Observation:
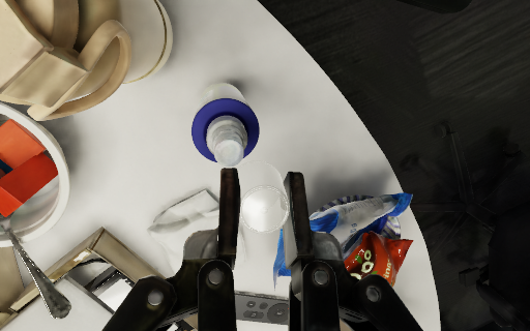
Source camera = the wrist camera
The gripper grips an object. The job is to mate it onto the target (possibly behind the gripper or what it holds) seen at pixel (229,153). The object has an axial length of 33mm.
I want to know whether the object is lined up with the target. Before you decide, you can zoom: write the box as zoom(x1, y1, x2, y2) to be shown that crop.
zoom(170, 100, 330, 260)
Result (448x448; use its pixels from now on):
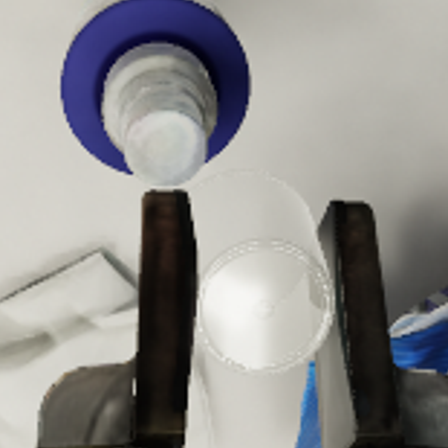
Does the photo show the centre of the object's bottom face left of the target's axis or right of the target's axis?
Right
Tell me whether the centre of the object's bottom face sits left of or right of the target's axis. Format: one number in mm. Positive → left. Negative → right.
-9.6
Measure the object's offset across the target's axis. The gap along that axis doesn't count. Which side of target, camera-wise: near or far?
Far.
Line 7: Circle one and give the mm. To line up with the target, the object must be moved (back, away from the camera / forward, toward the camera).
Forward, toward the camera, 9.9 mm
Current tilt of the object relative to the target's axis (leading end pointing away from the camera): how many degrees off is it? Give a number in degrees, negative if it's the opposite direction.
8
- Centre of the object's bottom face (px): [241, 243]
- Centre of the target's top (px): [166, 150]
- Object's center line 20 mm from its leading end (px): [253, 279]
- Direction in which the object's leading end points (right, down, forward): [-0.13, -0.21, 0.97]
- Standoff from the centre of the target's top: 32.8 mm
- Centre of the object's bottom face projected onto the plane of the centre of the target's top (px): [221, 181]
